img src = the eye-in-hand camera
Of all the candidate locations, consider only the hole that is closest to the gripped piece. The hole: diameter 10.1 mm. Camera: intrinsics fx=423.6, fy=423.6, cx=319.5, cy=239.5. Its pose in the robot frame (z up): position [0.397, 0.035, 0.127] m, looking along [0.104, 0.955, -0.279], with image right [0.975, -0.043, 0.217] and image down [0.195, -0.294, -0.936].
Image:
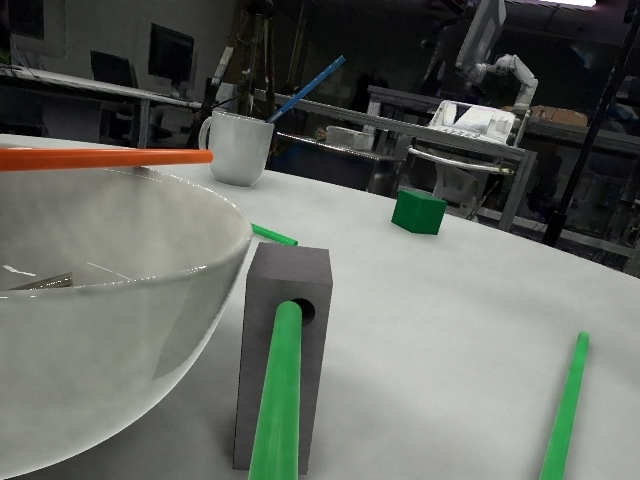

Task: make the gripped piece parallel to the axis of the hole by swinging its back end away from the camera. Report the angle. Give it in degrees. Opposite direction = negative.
3

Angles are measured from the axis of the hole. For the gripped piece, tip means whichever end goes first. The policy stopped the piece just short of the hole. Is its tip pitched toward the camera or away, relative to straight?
Its tip is pitched away from the camera.

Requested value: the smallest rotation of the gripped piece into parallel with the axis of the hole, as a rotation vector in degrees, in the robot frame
[3, 0, 0]

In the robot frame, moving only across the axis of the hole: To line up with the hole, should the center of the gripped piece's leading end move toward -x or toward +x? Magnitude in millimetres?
3.3 mm +x

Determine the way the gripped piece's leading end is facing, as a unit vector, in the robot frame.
[0.02, 1.00, -0.05]

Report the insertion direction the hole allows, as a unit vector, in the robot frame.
[0.02, 1.00, 0.00]

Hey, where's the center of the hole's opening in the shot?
(299, 312)

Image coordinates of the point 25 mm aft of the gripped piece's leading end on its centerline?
(285, 352)

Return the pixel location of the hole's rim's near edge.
(300, 298)

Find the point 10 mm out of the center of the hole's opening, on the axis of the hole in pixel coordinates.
(298, 328)

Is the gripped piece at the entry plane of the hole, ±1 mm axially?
Yes

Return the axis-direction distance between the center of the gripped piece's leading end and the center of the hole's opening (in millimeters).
0.5

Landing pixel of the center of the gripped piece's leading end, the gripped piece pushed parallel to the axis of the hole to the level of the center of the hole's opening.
(289, 312)
